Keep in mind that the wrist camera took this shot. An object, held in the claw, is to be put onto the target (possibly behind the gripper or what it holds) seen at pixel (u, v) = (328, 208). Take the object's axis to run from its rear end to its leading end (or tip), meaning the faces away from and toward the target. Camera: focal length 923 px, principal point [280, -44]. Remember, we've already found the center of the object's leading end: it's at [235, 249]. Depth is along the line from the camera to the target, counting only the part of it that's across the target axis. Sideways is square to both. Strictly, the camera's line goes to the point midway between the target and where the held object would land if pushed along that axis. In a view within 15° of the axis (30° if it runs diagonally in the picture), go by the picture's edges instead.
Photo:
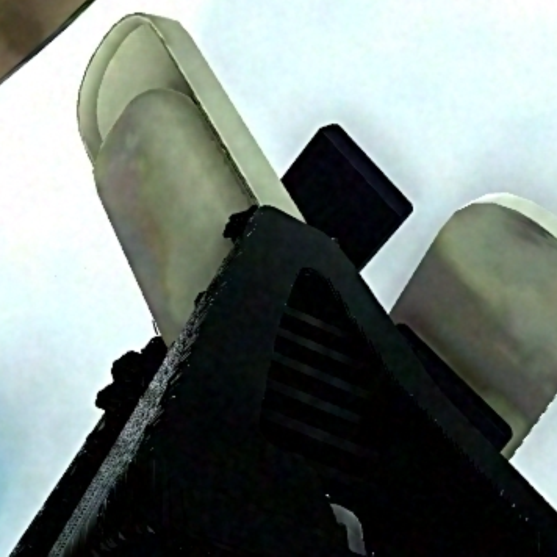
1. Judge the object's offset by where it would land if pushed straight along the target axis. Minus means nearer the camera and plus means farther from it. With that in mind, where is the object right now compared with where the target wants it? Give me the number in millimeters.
-8.1 mm
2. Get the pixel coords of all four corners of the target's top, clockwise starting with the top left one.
[319, 125], [402, 217], [337, 291], [261, 200]
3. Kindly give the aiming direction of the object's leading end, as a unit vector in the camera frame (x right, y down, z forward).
[0.70, 0.17, 0.69]
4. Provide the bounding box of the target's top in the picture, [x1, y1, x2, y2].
[261, 125, 402, 291]
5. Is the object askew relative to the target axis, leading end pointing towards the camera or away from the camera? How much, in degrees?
4 deg towards
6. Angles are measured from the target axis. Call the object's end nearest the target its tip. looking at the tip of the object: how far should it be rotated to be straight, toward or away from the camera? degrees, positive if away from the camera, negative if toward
+4°
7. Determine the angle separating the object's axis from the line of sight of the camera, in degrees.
48
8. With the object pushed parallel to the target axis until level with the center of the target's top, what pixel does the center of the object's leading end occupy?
[354, 193]
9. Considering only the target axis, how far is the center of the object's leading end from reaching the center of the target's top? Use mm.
42.5 mm
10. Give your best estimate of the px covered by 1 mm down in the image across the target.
4.6
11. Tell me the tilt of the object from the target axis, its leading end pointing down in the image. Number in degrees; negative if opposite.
15
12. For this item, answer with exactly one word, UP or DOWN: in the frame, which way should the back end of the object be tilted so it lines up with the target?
DOWN
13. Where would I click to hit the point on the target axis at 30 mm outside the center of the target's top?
[247, 247]
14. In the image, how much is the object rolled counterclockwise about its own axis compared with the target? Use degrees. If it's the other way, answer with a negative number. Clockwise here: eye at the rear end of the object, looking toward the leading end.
1
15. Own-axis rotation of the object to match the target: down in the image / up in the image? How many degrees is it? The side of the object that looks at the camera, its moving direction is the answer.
1 deg down
